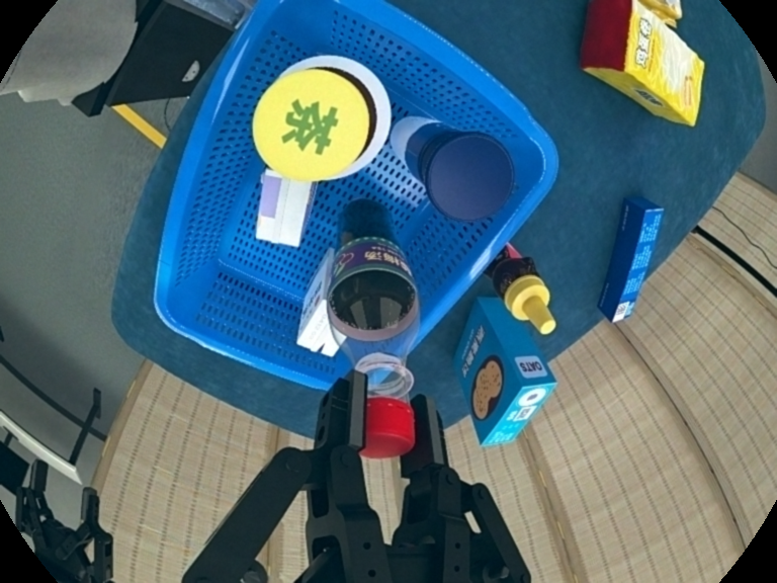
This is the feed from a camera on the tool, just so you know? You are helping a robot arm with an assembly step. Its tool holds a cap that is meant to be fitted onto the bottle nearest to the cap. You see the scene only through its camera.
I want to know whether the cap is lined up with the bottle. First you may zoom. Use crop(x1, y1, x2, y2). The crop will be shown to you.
crop(320, 380, 430, 490)
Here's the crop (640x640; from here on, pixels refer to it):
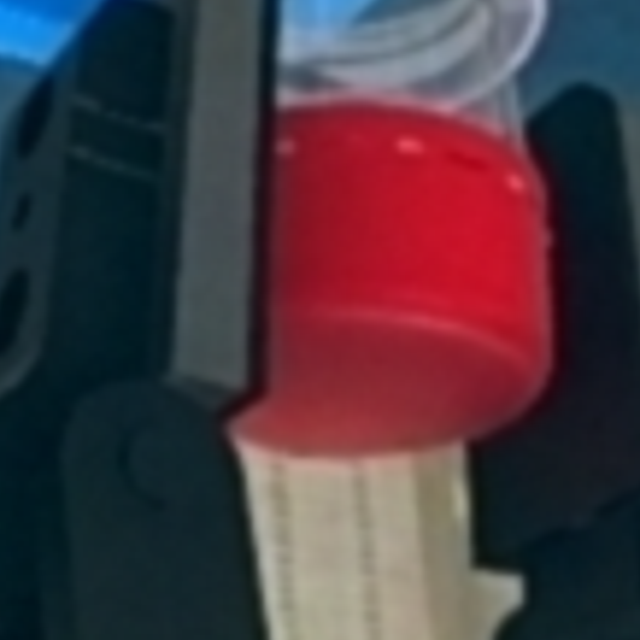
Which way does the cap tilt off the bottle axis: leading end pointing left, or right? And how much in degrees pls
right, 5°
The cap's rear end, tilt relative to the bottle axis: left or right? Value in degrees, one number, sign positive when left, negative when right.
5
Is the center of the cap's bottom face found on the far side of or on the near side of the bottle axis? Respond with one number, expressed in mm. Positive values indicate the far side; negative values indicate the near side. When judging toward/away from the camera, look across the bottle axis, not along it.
-3.2
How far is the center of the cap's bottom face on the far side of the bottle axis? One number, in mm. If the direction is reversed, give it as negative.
-3.2
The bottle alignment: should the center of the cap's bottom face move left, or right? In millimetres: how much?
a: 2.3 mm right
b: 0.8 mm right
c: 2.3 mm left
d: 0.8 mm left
a
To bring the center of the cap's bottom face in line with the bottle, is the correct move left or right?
right
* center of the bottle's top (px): (378, 185)
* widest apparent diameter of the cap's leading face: 383 px
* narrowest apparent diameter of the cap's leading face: 190 px
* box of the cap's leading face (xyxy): [160, 100, 543, 290]
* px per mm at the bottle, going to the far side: 6.2
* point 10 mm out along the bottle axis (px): (390, 288)
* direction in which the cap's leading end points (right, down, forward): [-0.01, -0.59, 0.81]
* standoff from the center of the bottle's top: 3.5 mm
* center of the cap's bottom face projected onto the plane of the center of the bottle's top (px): (348, 167)
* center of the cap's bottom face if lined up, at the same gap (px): (382, 220)
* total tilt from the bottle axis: 5°
